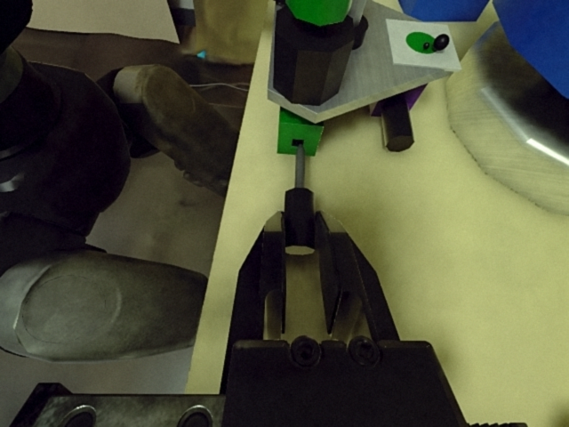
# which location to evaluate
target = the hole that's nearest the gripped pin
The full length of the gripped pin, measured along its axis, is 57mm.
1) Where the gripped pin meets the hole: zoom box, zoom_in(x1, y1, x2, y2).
zoom_in(250, 120, 350, 220)
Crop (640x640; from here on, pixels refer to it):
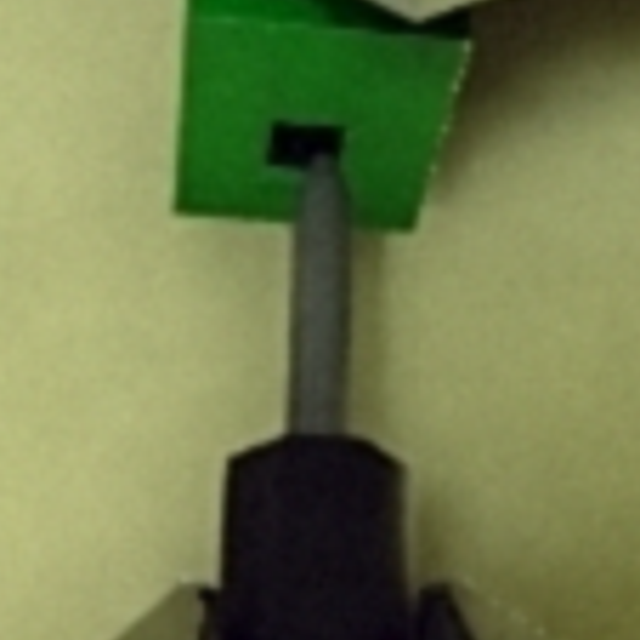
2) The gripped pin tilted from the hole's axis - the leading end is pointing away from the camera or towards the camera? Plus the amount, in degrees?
0°
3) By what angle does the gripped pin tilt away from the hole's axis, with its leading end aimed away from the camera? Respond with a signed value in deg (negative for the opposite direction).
0
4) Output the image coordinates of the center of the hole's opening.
x=306, y=152
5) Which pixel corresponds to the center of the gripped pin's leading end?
x=324, y=159
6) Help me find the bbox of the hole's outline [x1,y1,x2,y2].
[267, 125, 346, 178]
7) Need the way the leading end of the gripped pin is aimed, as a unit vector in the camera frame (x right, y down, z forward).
[0.05, -0.92, 0.40]
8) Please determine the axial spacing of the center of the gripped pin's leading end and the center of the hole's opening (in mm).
2.7 mm
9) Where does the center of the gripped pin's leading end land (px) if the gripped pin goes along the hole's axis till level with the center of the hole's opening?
x=325, y=132
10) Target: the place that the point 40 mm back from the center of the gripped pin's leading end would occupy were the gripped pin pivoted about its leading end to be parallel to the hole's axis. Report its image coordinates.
x=307, y=608
